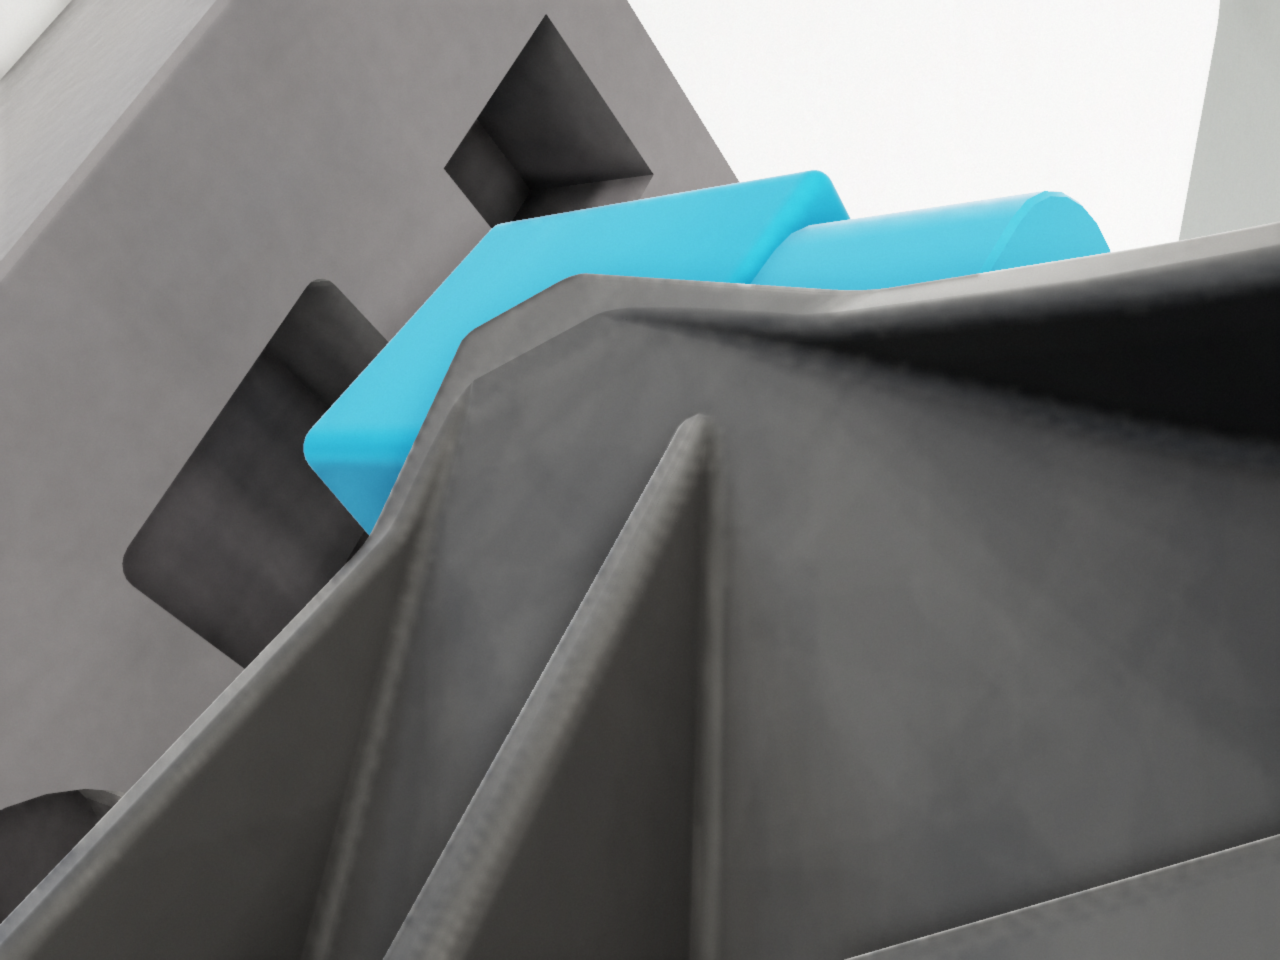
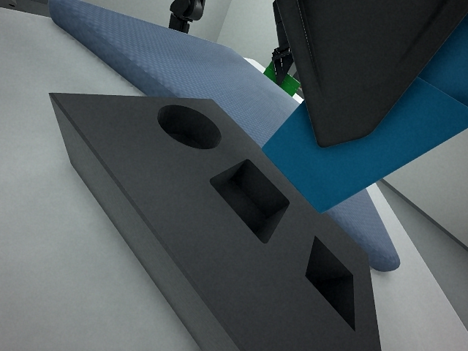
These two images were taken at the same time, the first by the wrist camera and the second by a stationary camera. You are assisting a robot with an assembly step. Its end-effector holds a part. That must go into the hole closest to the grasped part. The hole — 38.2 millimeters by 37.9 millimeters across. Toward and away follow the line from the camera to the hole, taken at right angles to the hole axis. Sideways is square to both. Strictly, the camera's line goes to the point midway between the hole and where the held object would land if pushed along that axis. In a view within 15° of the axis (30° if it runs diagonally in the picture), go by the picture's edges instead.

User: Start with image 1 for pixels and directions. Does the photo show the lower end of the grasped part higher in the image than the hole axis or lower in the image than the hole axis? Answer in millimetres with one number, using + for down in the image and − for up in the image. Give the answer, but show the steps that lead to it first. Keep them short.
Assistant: Leading end at (501, 453), hole at (344, 520)
Gap along the axis ≈ 23.6 mm
Pushed straight in, it lands at (347, 447)
Its miss has a component of 73.9 px up in the image
Scale that way ≈ 9.32 px/mm
Offset = 73.9 / 9.32 = 7.9 mm
=> -7.9

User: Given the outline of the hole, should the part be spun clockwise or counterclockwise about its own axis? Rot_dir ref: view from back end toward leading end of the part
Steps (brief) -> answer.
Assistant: Across its leading end, its midline runs from (403, 323) to (587, 568)
Matched to the hole, that would run from (388, 343) to (599, 549)
So it's rolled about 9° clockwise
=> Counterclockwise

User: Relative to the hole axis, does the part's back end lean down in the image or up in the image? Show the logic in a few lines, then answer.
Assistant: Leading end at (501, 453)
10 mm back along its center line: (572, 452)
If it were straight, that would be at (578, 456)
The difference has a component of 3.7 px up in the image
At about 10.93 px/mm, that's 3.7 / 10.93 = 0.3 mm
Its back end leans asin(0.3 / 10) = 2° that way, so its leading end points down in the image
=> Up

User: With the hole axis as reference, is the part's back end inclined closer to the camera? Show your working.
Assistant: Leading end at (501, 453)
10 mm back along its center line: (572, 452)
If it were straight, that would be at (578, 456)
The difference has a component of 5.8 px closer to the camera
At about 7.41 px/mm, that's 5.8 / 7.41 = 0.8 mm
Its back end leans asin(0.8 / 10) = 5° that way, so its leading end points farther from the camera
=> Yes
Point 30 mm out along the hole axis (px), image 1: (546, 540)
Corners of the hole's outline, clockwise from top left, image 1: (319, 268), (520, 483), (368, 760), (111, 570)
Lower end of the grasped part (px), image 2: (299, 171)
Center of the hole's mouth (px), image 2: (254, 192)
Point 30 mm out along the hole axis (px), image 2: (297, 154)
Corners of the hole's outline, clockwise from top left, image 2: (207, 180), (248, 158), (290, 202), (265, 246)
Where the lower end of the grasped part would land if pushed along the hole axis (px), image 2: (266, 197)

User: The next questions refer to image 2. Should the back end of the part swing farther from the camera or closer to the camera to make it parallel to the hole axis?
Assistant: Closer

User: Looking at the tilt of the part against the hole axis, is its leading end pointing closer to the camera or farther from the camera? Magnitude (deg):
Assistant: 5 deg closer

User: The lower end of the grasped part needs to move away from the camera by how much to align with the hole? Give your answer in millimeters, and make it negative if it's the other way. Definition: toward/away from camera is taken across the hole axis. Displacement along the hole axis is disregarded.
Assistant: -5.0
